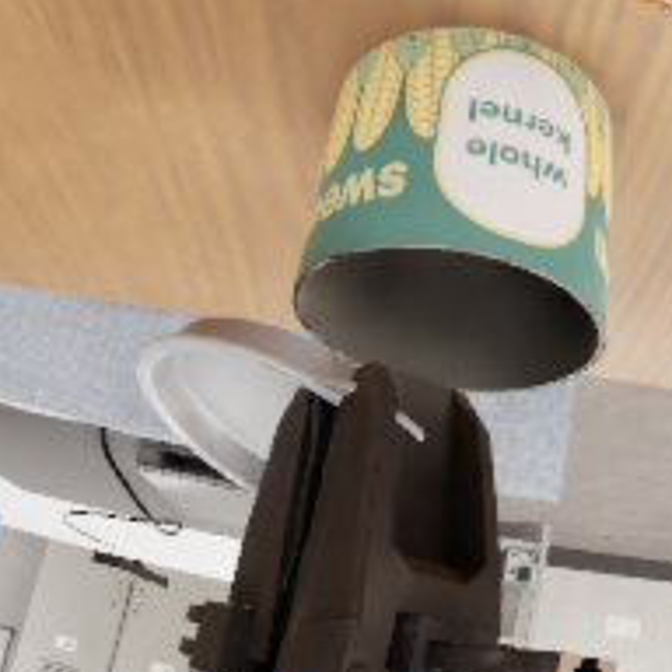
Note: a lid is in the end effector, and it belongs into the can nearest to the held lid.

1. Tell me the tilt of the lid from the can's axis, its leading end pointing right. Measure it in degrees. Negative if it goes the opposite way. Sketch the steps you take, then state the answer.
Leading end at (305, 417)
10 mm back along its center line: (281, 459)
If it were straight, that would be at (294, 466)
The difference has a component of 13.7 px left
At about 5.26 px/mm, that's 13.7 / 5.26 = 2.6 mm
Its tail end leans asin(2.6 / 10) = 15° that way, so its leading end points right
So: 15

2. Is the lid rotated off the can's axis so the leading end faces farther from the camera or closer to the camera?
farther

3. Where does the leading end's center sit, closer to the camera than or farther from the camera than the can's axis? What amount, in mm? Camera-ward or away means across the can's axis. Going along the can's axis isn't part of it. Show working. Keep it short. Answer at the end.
Leading end at (305, 417), can at (447, 328)
Gap along the axis ≈ 24.3 mm
Pushed straight in, it lands at (329, 307)
Its miss has a component of 0.1 px farther from the camera
Scale that way ≈ 2.13 px/mm
Offset = 0.1 / 2.13 = 0.0 mm
So: 0.0 mm
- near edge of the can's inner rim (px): (472, 252)
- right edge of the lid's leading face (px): (445, 482)
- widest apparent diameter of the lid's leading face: 307 px
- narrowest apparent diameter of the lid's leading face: 123 px
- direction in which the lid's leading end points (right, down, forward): [0.47, -0.76, 0.46]
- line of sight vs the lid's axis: 67°
